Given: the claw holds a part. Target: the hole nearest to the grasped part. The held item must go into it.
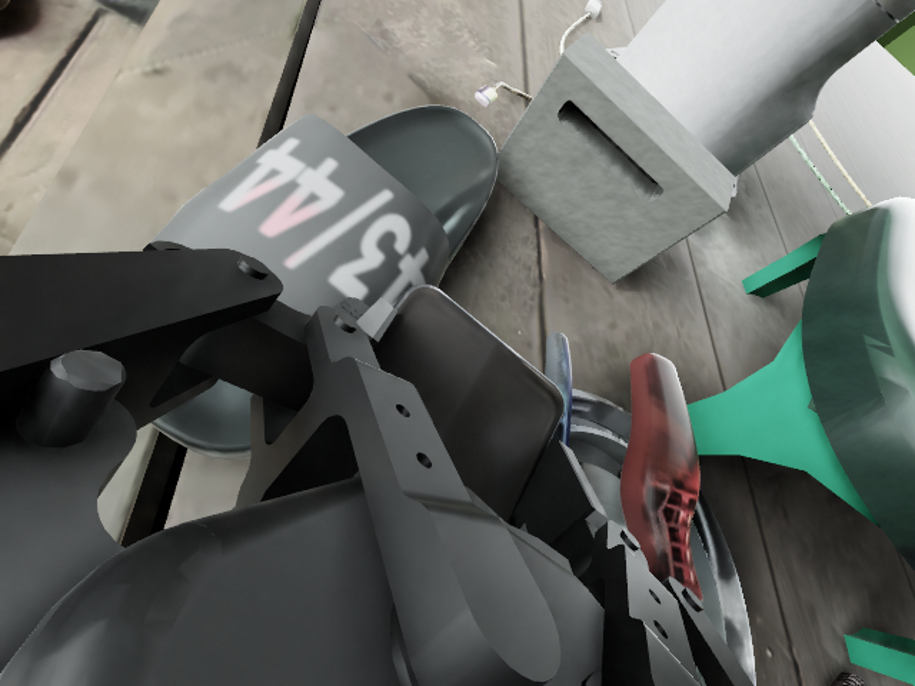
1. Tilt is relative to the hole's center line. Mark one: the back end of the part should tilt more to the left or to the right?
right

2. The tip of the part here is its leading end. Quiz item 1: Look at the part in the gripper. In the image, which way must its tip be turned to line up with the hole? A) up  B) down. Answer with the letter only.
B

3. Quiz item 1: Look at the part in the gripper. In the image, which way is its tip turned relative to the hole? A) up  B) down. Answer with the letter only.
A

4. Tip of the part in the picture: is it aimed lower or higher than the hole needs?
higher

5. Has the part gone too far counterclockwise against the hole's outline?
No

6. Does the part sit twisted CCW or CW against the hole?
It sits twisted 4° CW.

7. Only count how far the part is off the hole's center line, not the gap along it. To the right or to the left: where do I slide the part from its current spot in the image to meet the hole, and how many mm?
To the left, 3.0 mm

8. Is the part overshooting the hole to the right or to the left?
right
